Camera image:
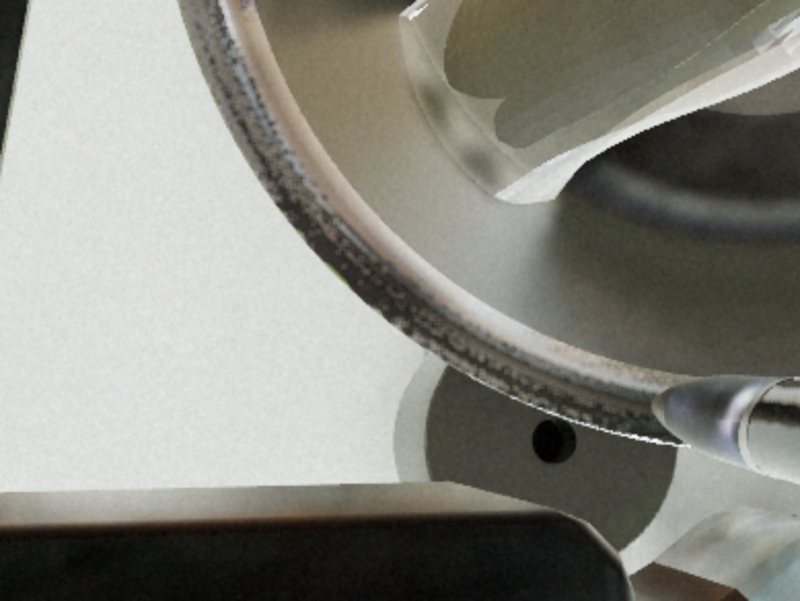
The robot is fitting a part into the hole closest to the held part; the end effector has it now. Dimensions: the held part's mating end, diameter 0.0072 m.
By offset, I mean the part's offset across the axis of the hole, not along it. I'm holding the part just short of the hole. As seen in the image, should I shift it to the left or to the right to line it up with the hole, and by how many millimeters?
To the right, 4 mm
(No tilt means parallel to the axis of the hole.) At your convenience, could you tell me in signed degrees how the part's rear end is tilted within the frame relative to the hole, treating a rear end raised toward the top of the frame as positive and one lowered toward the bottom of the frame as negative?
-4°
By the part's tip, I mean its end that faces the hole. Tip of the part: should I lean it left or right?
Left.
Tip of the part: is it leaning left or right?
Right.
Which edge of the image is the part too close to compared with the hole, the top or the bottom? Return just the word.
top
